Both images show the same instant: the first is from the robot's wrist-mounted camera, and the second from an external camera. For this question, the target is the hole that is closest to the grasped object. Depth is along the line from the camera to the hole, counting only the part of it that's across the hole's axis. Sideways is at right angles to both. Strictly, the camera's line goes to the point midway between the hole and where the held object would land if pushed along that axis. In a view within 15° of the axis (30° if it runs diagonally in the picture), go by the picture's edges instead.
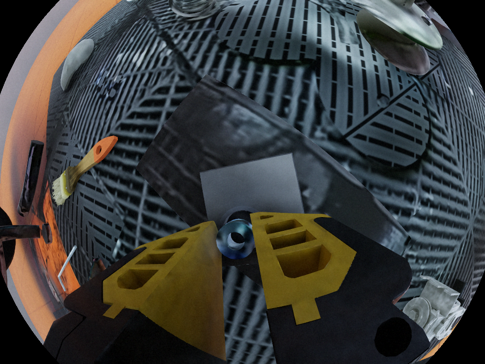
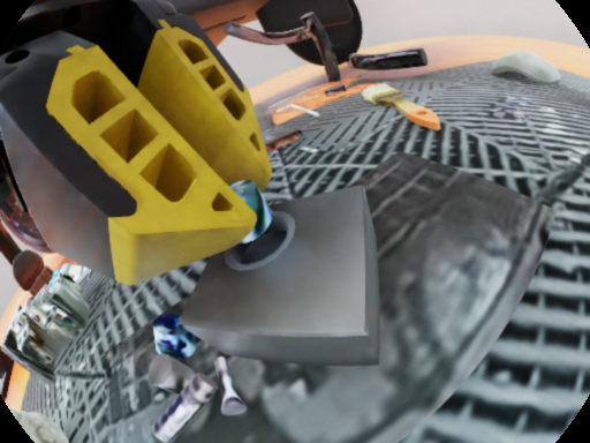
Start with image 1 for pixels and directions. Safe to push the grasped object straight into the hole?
Yes. It's lined up and straight, so guide it straight in.
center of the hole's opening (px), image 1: (243, 231)
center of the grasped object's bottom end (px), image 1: (239, 235)
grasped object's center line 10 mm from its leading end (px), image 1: (236, 239)
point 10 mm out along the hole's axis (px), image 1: (239, 235)
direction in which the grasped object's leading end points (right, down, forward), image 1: [0.13, 0.07, 0.99]
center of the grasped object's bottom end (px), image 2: (250, 226)
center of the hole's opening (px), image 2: (257, 238)
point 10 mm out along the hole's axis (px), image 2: (243, 217)
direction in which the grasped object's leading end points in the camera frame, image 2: [0.37, 0.70, 0.61]
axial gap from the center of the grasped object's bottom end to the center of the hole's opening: 4.7 mm
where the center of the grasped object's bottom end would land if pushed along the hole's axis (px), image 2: (256, 235)
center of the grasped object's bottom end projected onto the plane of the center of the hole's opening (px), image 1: (240, 233)
